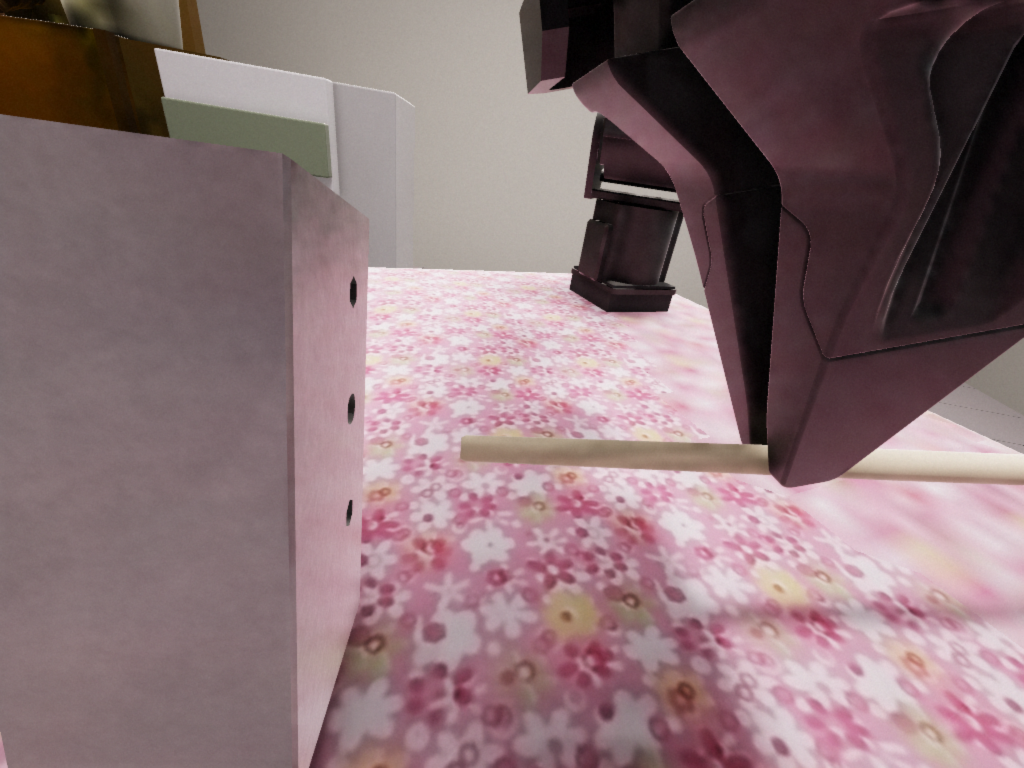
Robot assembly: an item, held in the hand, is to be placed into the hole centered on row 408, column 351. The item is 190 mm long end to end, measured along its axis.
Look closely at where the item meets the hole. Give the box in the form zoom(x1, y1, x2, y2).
zoom(230, 270, 630, 670)
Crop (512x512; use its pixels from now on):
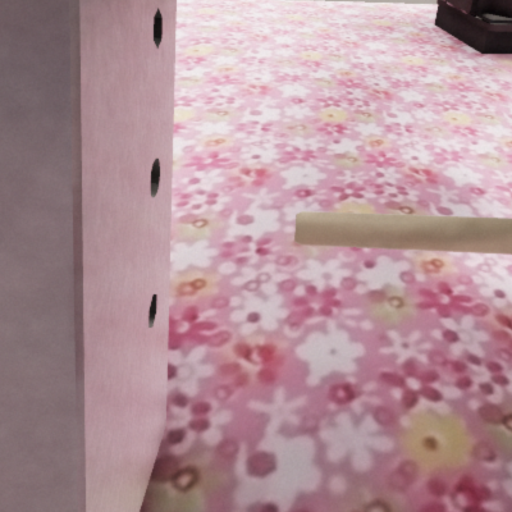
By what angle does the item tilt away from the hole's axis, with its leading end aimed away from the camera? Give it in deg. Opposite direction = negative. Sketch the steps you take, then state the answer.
If it were straight, the item would be seen about 92° from end-on
It's seen about 91° from end-on
Its tail end leans 92 - 91 = 1° closer to the camera, so its leading end points farther from the camera
=> +1
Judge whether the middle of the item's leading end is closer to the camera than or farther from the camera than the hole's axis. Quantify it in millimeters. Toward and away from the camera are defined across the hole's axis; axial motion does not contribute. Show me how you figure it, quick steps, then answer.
Leading end at (295, 227), hole at (155, 177)
Gap along the axis ≈ 19.8 mm
Pushed straight in, it lands at (143, 220)
Its miss has a component of 7.9 px closer to the camera
Scale that way ≈ 1.73 px/mm
Offset = 7.9 / 1.73 = 4.6 mm
=> 4.6 mm closer
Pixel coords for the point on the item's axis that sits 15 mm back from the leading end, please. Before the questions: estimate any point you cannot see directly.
(403, 231)
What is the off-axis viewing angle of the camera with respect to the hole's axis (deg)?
78
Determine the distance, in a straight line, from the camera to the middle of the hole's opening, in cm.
8.1 cm
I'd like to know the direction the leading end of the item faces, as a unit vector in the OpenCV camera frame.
[-0.99, -0.06, -0.13]
